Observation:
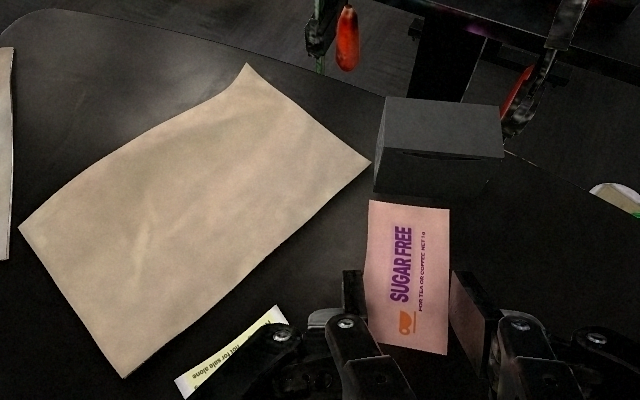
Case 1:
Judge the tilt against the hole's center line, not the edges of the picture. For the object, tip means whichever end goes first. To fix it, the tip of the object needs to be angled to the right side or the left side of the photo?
It needs to be angled to the left side.

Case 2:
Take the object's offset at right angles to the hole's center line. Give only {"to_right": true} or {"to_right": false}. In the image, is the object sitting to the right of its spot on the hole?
{"to_right": false}
